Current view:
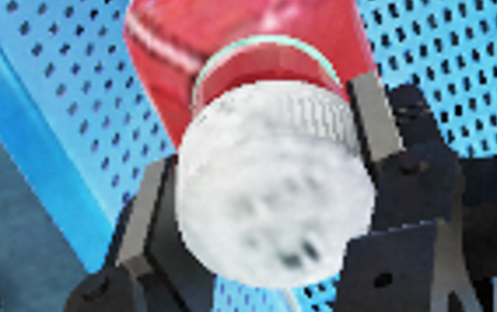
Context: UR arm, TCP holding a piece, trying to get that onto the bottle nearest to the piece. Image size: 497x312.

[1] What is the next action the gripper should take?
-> Swing the piece's tail end 3° right and 9° to the near side, pivoting on its leading end. Shift the piece 2.1 mm to the near side. Then guide it straight on.
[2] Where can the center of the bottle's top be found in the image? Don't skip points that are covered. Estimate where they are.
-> [274, 145]
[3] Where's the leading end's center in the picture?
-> [277, 165]
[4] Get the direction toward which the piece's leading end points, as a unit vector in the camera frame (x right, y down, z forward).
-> [-0.09, -0.61, 0.79]
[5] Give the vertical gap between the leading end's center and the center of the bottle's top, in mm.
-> 4.9 mm
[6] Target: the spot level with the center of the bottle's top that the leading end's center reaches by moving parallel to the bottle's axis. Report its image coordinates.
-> [275, 154]
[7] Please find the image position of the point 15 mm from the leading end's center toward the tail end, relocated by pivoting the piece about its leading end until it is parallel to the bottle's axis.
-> [284, 202]
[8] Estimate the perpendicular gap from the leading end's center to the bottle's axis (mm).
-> 2.1 mm
